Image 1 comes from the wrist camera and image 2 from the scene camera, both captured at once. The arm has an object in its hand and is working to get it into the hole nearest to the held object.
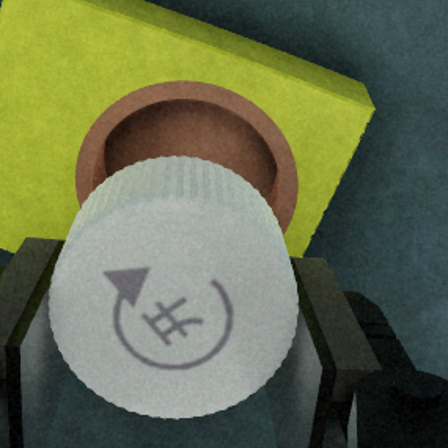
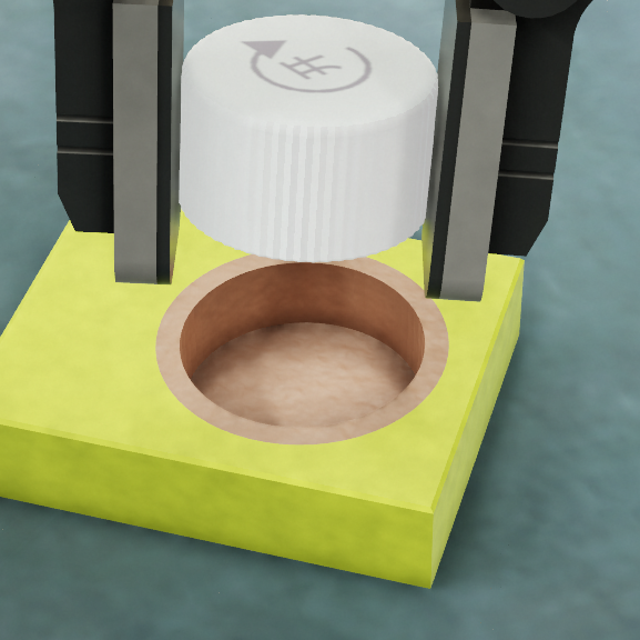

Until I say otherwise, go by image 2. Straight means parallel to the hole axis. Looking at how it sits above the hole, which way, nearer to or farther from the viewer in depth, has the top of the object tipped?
Away from the viewer
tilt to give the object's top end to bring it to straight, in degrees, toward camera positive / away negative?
+9°
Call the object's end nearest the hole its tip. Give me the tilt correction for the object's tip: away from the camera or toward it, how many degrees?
Away from the camera, 9°
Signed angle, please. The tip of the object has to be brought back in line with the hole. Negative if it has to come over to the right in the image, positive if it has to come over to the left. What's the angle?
-4°
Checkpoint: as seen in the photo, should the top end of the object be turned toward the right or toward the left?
left
